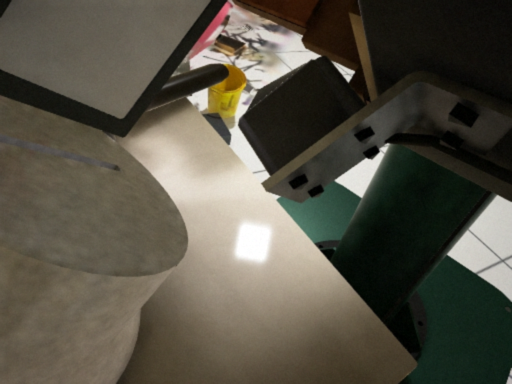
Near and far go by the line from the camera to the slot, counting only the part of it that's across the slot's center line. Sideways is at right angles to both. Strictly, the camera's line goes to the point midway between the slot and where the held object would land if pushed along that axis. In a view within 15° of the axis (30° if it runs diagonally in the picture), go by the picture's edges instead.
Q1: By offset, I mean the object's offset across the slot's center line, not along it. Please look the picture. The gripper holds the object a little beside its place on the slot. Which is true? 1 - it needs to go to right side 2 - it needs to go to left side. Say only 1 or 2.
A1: 1

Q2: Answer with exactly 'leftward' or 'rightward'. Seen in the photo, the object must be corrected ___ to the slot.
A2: rightward

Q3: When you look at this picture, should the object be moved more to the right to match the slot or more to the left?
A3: right

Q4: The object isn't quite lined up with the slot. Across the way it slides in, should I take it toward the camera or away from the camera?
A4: away

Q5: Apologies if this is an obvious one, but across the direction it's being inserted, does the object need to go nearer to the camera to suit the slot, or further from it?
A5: further

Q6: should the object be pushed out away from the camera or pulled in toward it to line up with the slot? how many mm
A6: pushed out away from the camera, 7.0 mm
